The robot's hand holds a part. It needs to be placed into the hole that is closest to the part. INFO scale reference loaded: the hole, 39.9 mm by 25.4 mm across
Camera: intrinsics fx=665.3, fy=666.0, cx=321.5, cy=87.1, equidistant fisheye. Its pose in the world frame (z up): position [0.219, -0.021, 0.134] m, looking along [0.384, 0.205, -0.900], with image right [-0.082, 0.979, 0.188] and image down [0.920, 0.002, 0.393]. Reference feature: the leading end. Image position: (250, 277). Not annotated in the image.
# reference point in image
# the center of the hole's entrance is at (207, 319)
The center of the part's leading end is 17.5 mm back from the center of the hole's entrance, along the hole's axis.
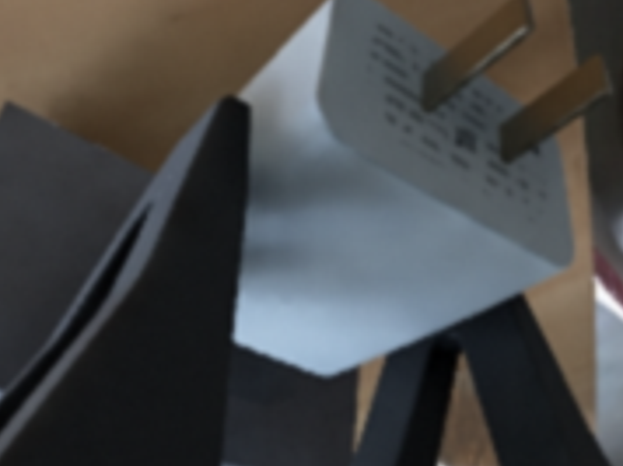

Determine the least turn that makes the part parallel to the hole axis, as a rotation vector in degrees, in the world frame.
[0, 0, 0]
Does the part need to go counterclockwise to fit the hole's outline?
Yes
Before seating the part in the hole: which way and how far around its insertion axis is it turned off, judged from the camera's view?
clockwise 3°
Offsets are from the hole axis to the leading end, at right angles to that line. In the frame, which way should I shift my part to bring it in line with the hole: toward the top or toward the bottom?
bottom
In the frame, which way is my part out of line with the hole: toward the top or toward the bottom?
top
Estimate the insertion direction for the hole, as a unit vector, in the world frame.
[0.78, -0.44, -0.45]
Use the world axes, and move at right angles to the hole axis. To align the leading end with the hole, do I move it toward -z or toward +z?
+z
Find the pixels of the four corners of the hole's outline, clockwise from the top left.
(124, 219), (305, 294), (292, 413), (88, 346)
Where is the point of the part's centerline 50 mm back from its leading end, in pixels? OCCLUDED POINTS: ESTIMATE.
(477, 118)
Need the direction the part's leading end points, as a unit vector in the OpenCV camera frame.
[-0.58, 0.54, 0.61]
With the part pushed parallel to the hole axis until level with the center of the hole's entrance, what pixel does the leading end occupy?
(202, 308)
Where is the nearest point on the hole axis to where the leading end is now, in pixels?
(256, 289)
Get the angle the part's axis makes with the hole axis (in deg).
0°
